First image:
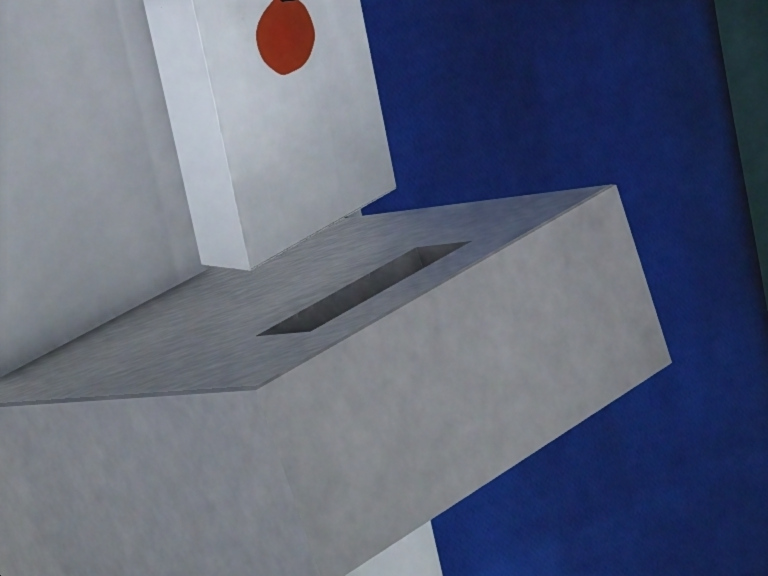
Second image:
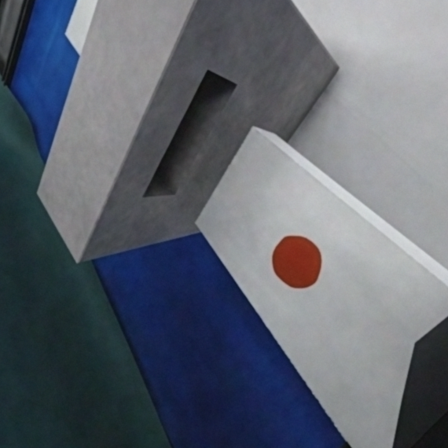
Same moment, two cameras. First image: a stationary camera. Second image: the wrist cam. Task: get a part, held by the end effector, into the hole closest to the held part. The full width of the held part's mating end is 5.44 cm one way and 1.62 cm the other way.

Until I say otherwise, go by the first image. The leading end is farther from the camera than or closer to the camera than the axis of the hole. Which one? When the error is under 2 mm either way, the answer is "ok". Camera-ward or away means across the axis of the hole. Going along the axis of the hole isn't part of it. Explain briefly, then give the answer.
The first image: leading end at x=300, y=226, hole at x=365, y=287
The second image: leading end at x=233, y=180, hole at x=188, y=142
Let g be the gap along the axis, d the offset away from the first image's camera, and s the offset to the right in the first image
s ≈ -9.8 mm
In the first image it looks 19.1 mm out along the axis: 0.98 g + 0.21 d = 19.1
In the second image it looks 26.9 mm out along the axis: 0.8 g + 0.57 d - 0.19 s = 26.9
Solving: g = 14.4 mm, d = 23.7 mm
Answer: Farther
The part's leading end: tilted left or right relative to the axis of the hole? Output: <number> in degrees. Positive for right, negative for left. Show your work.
Leading end at x=300, y=226
50 mm back along its center line: x=259, y=29
If it were straight, that would be at x=234, y=30
The difference has a component of 24.3 px right
At about 4.22 px/mm, that's 24.3 / 4.22 = 5.8 mm
Its back end leans asin(5.8 / 50) = 7° that way, so its leading end points left
Answer: -7
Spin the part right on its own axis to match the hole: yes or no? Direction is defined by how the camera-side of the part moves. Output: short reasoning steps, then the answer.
Across its leading end, its midline runs from x=225, y=268 to x=372, y=186
Matched to the hole, that would run from x=223, y=268 to x=374, y=186
So it's rolled about 2° right
Answer: No
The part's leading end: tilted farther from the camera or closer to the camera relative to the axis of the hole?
Farther
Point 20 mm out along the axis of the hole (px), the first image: x=338, y=208
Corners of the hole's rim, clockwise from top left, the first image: x=254, y=336, x=416, y=247, x=472, y=240, x=310, y=331
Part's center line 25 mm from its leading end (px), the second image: x=266, y=215
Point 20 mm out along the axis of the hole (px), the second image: x=219, y=172
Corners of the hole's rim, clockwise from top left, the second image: x=207, y=69, x=237, y=84, x=174, y=194, x=142, y=197
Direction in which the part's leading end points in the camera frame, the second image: [-0.53, -0.62, 0.57]
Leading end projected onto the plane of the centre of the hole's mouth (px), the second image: x=213, y=161
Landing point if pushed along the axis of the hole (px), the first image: x=319, y=281
